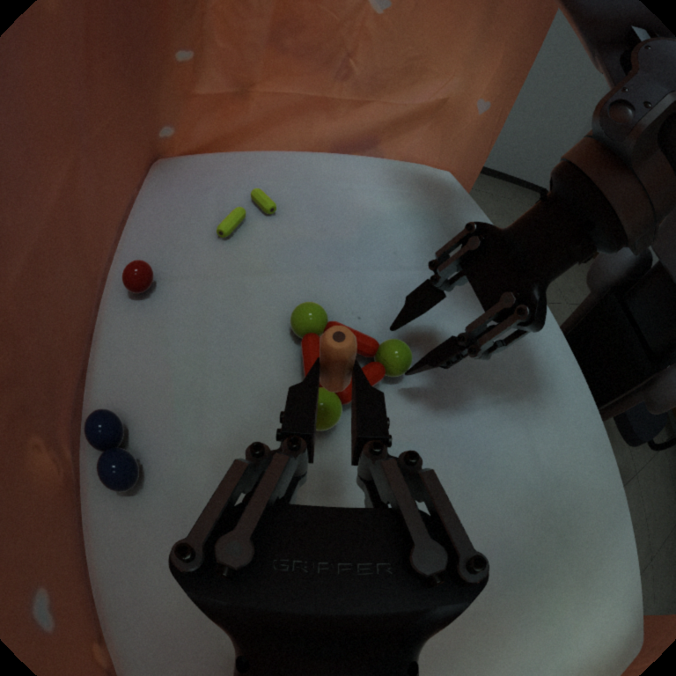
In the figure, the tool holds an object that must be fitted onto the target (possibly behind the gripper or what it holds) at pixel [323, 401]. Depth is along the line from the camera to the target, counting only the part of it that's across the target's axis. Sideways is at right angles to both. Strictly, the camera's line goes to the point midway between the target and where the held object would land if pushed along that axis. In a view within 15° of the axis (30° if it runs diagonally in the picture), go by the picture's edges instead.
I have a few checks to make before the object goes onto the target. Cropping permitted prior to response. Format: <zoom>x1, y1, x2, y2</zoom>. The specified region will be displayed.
<zoom>290, 340, 390, 440</zoom>
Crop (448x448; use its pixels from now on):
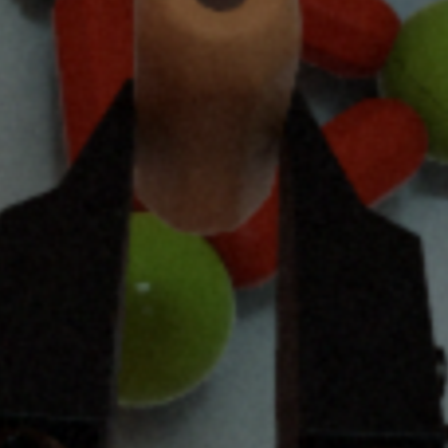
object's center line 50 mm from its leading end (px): [207, 108]
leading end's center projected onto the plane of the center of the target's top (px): [171, 303]
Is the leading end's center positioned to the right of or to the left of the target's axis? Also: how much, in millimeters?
right, 5 mm
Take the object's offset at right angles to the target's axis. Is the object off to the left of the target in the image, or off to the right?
It's off to the right.
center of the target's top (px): [150, 275]
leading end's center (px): [193, 260]
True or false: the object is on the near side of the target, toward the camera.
True
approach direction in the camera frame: [-0.19, 0.52, 0.83]
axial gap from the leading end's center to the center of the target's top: 20 mm
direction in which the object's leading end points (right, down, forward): [-0.05, 0.53, 0.84]
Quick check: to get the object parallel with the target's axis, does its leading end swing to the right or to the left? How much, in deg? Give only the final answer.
left, 8°
